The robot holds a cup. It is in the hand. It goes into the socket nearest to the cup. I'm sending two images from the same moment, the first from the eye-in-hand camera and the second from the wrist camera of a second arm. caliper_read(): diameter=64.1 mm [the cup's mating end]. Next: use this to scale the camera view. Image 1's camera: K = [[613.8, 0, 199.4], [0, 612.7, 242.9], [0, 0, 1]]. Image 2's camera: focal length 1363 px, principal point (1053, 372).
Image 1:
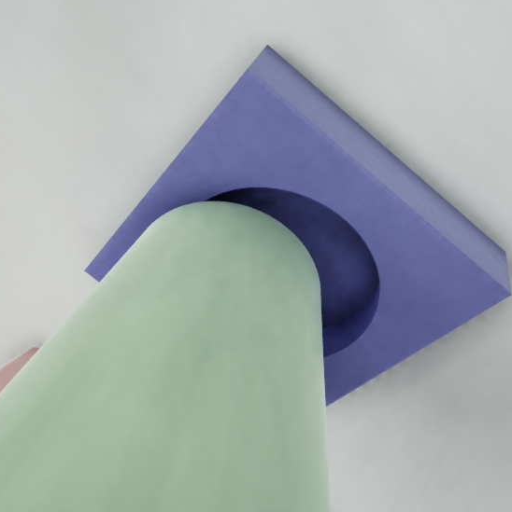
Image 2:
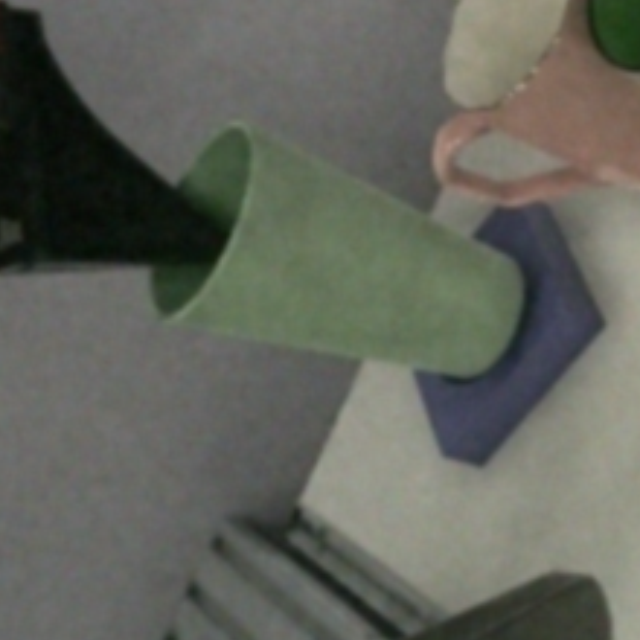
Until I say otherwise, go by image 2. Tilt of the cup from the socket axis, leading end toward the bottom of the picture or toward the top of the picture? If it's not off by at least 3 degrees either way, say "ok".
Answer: ok
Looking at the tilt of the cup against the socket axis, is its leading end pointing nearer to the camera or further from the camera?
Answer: Nearer
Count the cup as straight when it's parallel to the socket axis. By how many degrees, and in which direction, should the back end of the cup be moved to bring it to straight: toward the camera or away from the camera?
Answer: 4°, toward the camera
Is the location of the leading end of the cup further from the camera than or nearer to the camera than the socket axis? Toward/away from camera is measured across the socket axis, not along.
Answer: Nearer
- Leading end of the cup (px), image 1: (225, 280)
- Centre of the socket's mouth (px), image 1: (269, 281)
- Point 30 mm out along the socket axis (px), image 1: (246, 343)
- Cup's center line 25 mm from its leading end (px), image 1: (207, 330)
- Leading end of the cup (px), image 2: (488, 317)
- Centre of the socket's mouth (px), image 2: (477, 318)
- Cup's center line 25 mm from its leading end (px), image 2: (439, 300)
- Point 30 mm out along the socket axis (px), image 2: (421, 297)
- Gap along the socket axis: 3 mm
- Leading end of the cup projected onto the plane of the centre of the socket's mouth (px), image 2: (493, 319)
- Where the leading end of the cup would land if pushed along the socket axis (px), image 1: (228, 275)
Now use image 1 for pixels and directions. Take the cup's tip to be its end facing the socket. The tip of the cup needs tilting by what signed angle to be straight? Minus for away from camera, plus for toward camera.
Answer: +2°
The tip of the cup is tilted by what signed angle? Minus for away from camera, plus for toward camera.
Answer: -2°
